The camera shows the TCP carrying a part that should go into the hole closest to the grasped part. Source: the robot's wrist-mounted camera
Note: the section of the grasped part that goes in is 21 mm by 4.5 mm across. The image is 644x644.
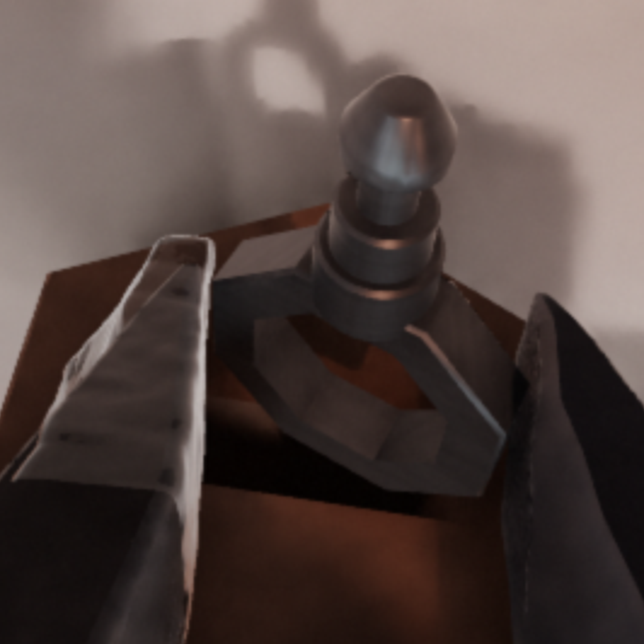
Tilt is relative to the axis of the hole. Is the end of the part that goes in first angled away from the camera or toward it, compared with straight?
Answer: away
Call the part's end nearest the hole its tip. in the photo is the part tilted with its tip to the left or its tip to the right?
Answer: right
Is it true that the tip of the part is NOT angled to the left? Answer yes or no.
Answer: yes
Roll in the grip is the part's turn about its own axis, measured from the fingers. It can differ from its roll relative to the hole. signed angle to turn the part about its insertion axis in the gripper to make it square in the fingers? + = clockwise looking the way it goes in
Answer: -27°
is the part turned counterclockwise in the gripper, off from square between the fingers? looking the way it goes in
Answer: no
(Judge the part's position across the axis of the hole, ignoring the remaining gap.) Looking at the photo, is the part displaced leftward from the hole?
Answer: No
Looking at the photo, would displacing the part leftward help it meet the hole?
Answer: Yes
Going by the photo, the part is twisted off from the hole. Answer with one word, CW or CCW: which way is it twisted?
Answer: CW
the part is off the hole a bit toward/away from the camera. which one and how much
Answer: toward, 2.3 mm
